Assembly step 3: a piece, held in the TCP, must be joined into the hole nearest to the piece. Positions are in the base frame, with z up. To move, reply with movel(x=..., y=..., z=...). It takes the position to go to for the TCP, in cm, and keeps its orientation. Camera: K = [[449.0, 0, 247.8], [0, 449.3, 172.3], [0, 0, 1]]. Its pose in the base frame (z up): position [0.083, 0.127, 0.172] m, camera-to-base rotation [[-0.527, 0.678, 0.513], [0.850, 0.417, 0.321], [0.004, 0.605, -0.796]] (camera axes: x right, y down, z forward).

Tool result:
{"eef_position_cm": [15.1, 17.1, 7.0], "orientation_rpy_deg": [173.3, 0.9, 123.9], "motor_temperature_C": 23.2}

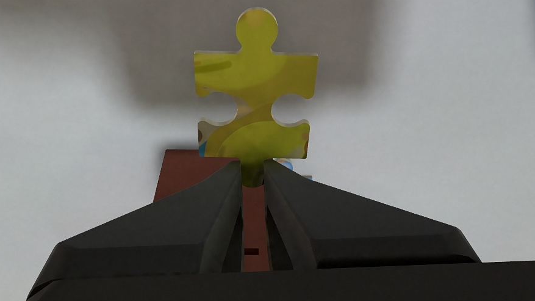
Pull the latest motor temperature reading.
23.2 C

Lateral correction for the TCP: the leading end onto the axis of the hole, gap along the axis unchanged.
movel(x=15.7, y=16.1, z=6.2)
